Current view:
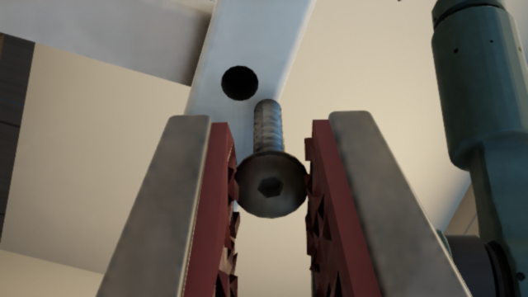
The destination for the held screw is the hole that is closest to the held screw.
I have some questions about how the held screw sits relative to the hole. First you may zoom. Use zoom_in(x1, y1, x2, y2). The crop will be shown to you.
zoom_in(180, 20, 400, 240)
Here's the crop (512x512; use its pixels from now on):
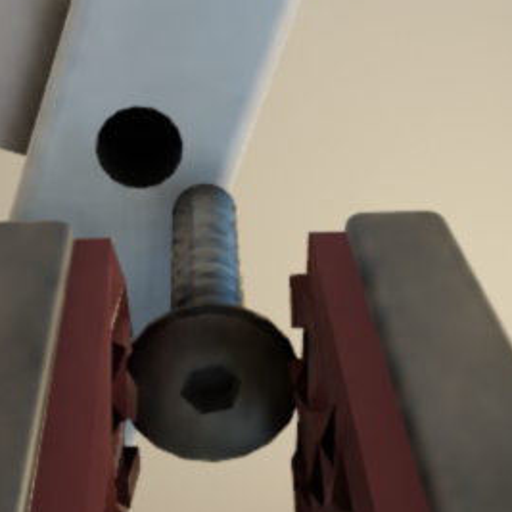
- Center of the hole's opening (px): (139, 148)
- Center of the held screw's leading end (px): (204, 210)
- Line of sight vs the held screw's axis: 23°
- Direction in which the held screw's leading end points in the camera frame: [-0.01, -0.45, 0.89]
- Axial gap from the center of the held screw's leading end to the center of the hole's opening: 1.7 mm
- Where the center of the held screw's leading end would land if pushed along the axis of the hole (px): (204, 201)
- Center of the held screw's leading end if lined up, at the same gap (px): (138, 156)

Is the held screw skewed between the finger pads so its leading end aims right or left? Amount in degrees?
0°

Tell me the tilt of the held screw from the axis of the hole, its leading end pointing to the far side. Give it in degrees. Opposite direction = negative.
0

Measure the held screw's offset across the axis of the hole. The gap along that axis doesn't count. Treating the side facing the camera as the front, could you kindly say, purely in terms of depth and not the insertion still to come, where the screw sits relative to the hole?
Behind it
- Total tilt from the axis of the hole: 1°
